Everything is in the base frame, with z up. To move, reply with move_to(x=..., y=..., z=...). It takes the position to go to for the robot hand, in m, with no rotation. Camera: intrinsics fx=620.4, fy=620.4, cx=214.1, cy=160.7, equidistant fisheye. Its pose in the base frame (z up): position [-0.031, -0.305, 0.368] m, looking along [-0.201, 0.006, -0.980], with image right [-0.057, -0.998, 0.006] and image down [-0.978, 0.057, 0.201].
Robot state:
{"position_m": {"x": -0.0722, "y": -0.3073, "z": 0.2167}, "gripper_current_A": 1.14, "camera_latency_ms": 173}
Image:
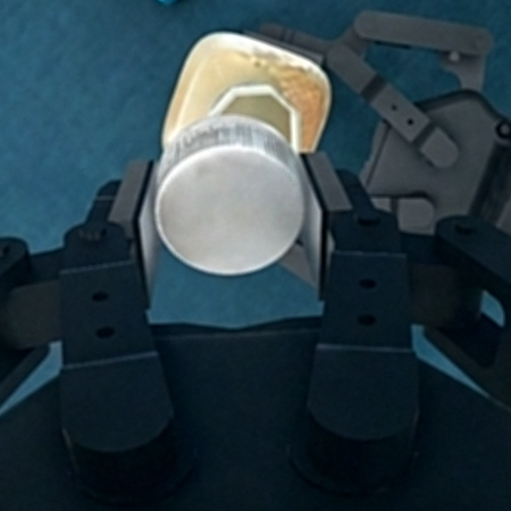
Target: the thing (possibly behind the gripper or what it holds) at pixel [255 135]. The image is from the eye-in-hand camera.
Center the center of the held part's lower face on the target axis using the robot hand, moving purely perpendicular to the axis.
move_to(x=-0.0673, y=-0.3170, z=0.2167)
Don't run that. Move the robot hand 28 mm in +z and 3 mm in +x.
move_to(x=-0.0692, y=-0.3073, z=0.2447)
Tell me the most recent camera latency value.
173 ms
